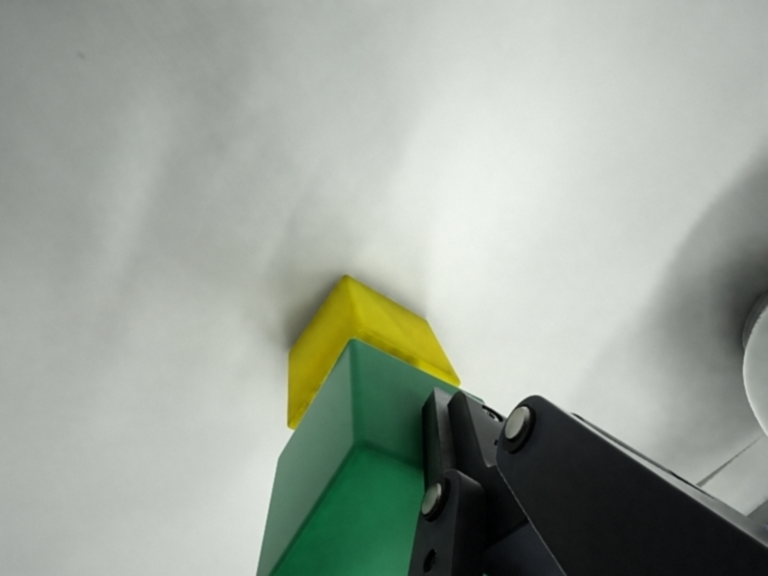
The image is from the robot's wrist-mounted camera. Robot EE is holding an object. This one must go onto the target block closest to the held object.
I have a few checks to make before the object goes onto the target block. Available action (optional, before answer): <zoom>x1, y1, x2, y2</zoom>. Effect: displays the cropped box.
<zoom>160, 136, 600, 576</zoom>
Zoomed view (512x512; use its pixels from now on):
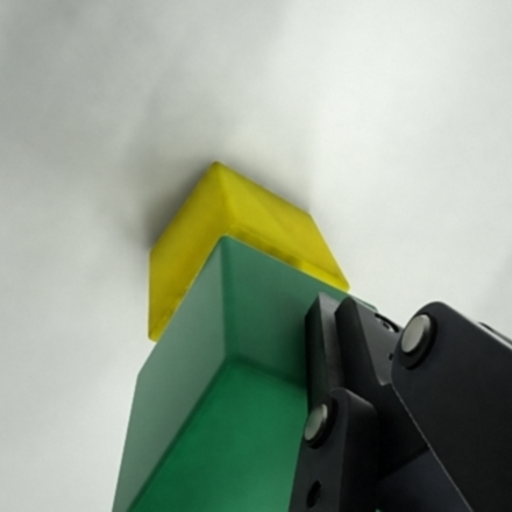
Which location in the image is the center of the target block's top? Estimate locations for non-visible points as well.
[251, 314]
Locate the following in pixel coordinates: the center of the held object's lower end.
[257, 340]
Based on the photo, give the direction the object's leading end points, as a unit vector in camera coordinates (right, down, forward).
[-0.10, -0.32, 0.94]
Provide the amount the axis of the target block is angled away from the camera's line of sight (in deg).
42 degrees
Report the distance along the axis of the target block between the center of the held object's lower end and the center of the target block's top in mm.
21.3 mm
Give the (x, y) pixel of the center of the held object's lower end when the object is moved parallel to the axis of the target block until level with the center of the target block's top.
[245, 292]
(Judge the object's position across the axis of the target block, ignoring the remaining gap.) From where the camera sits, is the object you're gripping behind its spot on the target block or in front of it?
In front
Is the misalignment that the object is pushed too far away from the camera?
No
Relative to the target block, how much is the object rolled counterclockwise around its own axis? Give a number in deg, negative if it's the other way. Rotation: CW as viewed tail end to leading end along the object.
+5
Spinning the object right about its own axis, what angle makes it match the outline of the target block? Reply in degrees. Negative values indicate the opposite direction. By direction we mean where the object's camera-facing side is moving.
+5
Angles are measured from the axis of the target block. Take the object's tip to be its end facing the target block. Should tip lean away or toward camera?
toward
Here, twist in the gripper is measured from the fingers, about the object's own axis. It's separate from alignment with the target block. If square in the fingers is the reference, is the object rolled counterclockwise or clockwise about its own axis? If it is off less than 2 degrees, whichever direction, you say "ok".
ok
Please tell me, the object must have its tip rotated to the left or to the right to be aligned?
To the left.
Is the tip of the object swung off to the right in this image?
Yes.
